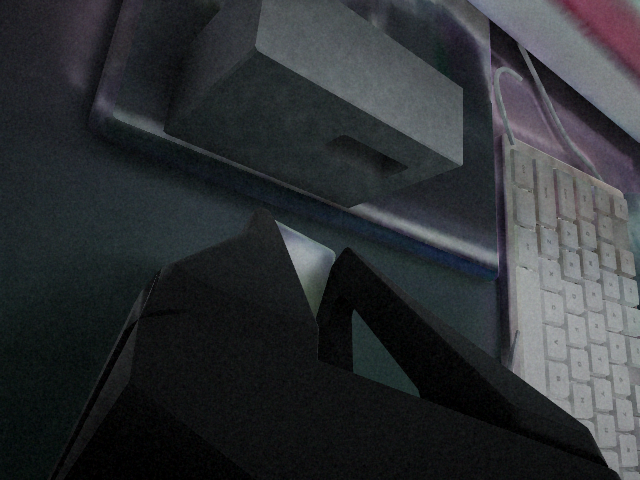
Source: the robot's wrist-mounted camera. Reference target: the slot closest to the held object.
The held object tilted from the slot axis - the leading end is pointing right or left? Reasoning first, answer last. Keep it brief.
Leading end at (295, 236)
10 mm back along its center line: (283, 268)
If it were straight, that would be at (291, 270)
The difference has a component of 7.4 px left
At about 3.68 px/mm, that's 7.4 / 3.68 = 2.0 mm
Its back end leans asin(2.0 / 10) = 12° that way, so its leading end points right
Final answer: right

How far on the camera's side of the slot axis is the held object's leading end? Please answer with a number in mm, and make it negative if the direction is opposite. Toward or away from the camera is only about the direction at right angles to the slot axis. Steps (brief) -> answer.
Leading end at (295, 236), slot at (364, 158)
Gap along the axis ≈ 31.5 mm
Pushed straight in, it lands at (306, 136)
Its miss has a component of 16.4 px towards the camera
Scale that way ≈ 1.62 px/mm
Offset = 16.4 / 1.62 = 10.1 mm
Final answer: 10.1

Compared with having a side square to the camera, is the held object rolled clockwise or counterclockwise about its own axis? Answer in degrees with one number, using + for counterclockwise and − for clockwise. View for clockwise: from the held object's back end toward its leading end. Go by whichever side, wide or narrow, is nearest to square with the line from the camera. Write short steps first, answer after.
Across its leading end, its midline runs from (257, 216) to (329, 254)
Square to the camera, that would run from (253, 221) to (336, 250)
So it's rolled about 24° clockwise
Final answer: -24

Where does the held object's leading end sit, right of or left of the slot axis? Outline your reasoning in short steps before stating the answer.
Leading end at (295, 236), slot at (364, 158)
Gap along the axis ≈ 31.5 mm
Pushed straight in, it lands at (306, 136)
Its miss has a component of 59.8 px left
Scale that way ≈ 3.25 px/mm
Offset = 59.8 / 3.25 = 18.4 mm
Final answer: left

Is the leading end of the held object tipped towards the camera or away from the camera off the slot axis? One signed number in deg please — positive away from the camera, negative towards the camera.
2

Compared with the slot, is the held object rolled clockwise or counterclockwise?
counterclockwise

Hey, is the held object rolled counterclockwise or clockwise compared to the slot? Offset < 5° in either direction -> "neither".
counterclockwise

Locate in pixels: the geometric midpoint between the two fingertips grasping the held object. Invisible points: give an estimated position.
(296, 246)

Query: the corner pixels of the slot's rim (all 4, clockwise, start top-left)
(316, 148), (344, 133), (410, 167), (381, 179)

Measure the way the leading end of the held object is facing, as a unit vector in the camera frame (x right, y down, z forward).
[0.29, -0.89, 0.35]

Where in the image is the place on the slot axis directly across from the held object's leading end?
(357, 253)
